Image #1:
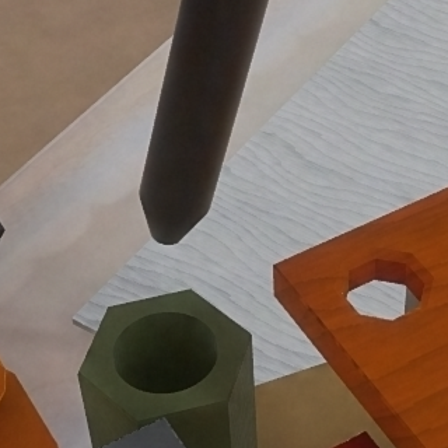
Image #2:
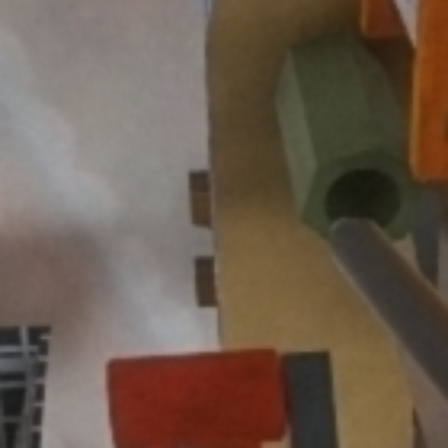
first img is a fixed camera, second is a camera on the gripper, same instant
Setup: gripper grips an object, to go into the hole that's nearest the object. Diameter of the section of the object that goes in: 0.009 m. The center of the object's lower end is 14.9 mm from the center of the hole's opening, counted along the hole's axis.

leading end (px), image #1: [166, 234]
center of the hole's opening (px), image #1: [165, 351]
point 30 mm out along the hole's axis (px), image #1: [144, 185]
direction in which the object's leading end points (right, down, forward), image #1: [-0.24, 0.64, 0.73]
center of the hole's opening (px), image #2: [363, 202]
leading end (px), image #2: [343, 229]
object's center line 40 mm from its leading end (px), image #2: [427, 328]
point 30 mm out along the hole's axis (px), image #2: [391, 300]
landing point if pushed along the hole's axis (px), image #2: [332, 183]
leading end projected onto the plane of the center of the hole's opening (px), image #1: [174, 312]
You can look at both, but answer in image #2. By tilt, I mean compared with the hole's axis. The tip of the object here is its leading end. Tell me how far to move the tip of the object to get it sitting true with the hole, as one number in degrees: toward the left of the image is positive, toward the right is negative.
-11°
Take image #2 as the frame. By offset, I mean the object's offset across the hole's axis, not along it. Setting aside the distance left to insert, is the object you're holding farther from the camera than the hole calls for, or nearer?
Nearer
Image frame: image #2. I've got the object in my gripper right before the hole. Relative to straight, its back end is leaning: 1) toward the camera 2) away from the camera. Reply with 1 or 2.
1
